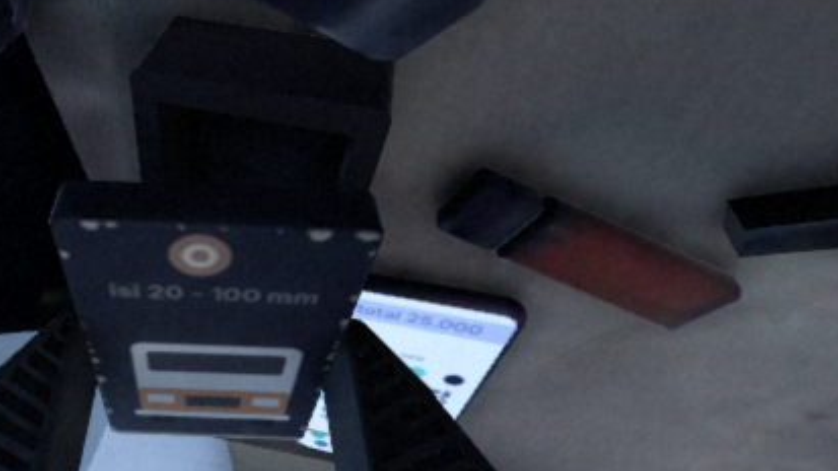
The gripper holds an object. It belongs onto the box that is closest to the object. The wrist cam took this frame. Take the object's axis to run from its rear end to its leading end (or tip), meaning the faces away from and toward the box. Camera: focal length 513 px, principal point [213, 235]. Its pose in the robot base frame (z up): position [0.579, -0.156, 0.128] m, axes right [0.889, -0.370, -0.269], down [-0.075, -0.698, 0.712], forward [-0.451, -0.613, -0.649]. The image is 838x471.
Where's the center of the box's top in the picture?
[242, 234]
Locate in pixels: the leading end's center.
[211, 326]
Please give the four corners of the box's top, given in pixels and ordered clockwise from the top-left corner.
[126, 65], [397, 111], [317, 346], [153, 305]
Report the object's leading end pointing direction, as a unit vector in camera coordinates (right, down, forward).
[0.03, -0.73, 0.68]
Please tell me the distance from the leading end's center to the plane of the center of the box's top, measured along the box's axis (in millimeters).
30 mm
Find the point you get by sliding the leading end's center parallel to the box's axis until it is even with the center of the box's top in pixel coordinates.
[240, 240]
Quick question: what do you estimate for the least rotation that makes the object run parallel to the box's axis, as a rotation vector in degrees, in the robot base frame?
[-5, -13, 0]
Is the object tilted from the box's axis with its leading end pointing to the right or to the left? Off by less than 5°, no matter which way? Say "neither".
left
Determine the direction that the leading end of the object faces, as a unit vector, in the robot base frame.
[-0.23, 0.09, -0.97]
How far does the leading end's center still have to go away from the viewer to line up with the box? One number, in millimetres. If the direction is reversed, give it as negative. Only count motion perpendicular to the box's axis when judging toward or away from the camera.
-3
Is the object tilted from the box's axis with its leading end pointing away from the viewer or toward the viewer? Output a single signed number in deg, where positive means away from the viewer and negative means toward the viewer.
3
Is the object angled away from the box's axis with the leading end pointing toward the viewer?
no
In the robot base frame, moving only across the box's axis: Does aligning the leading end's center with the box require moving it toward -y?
no
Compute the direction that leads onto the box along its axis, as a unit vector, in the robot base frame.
[0.00, 0.00, -1.00]
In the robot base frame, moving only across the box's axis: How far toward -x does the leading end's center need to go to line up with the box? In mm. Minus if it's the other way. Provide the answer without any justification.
-1
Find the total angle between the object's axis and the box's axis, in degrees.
14°
